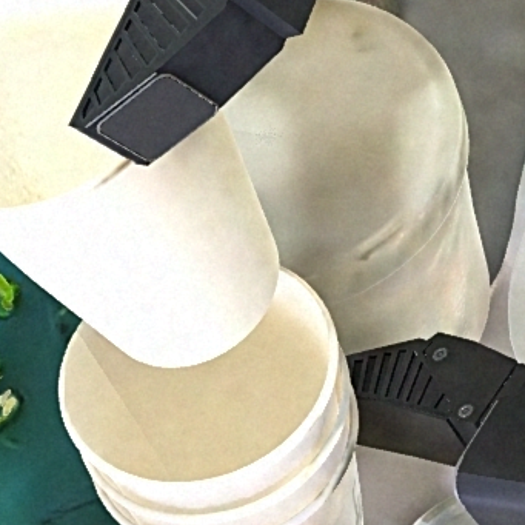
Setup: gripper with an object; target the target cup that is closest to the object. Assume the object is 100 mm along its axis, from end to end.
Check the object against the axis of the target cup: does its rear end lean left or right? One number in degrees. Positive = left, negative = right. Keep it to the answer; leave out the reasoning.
9
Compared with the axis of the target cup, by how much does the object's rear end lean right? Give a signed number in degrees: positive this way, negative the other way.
-9
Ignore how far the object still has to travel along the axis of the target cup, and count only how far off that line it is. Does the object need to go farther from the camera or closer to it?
Closer to the camera, by 12.1 mm.
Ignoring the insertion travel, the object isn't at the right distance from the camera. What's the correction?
Bring it closer to the camera.
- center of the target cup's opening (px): (195, 365)
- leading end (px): (191, 284)
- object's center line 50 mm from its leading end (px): (118, 187)
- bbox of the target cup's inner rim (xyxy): [66, 256, 328, 482]
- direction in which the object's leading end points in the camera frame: [0.41, 0.51, 0.76]
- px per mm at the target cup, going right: 3.6
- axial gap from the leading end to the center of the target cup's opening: 18.8 mm
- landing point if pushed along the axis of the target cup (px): (207, 323)
